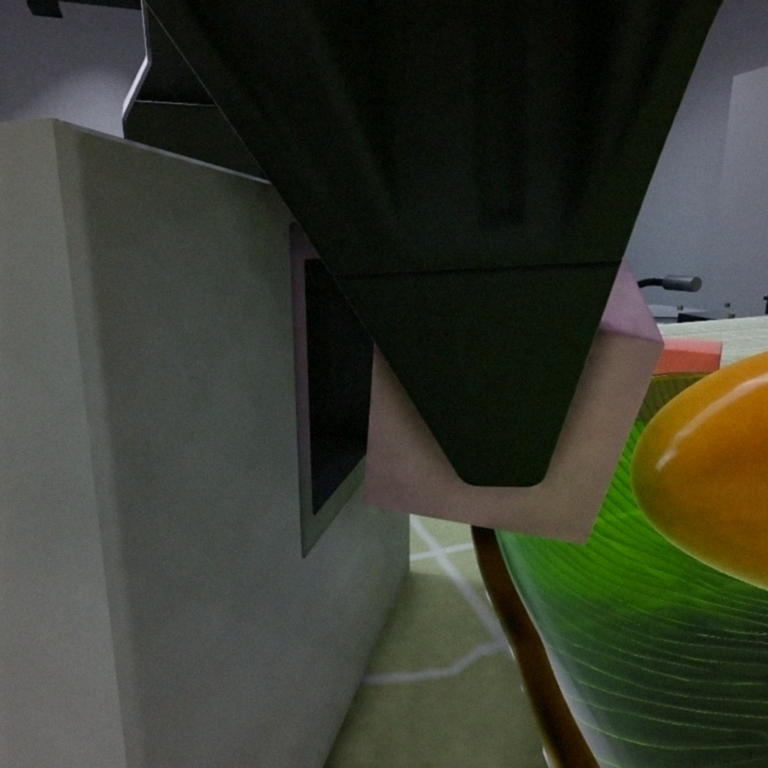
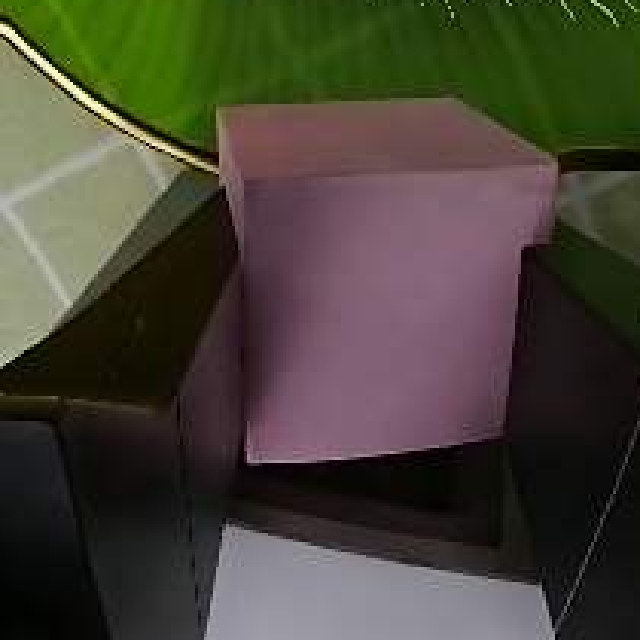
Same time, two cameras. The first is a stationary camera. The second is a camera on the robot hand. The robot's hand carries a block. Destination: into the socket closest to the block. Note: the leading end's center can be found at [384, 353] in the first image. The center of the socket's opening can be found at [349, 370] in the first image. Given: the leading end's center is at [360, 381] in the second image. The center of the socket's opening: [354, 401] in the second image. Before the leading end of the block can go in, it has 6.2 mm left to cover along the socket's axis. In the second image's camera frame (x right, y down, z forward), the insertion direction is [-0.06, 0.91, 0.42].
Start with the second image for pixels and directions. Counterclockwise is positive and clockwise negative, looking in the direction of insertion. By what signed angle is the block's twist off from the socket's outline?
+20°
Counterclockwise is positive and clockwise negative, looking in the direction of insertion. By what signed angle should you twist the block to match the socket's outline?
-20°
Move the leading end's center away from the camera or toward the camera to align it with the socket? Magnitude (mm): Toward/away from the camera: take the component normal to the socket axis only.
away, 3 mm
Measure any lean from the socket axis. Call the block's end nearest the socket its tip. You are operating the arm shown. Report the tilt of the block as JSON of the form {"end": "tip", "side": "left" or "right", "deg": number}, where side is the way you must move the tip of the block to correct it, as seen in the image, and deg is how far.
{"end": "tip", "side": "left", "deg": 7}
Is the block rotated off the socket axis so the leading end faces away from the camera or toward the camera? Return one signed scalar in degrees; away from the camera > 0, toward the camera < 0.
-8
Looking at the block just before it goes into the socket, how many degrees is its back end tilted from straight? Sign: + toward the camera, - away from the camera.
-8°
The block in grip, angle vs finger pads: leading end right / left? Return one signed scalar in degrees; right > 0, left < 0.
1
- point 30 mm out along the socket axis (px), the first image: [539, 378]
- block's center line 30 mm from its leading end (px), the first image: [577, 383]
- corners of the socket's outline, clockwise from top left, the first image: [303, 256], [377, 258], [379, 443], [312, 516]
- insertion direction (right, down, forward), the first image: [-0.96, -0.05, 0.26]
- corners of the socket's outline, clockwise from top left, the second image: [264, 307], [481, 348], [469, 519], [193, 461]
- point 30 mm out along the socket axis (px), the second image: [387, 211]
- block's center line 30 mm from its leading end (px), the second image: [366, 160]
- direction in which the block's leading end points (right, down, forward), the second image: [0.03, 0.96, 0.26]
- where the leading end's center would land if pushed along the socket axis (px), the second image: [354, 415]
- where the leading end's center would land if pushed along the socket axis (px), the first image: [348, 352]
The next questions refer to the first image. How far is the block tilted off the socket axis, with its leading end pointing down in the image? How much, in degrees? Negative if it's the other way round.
-6
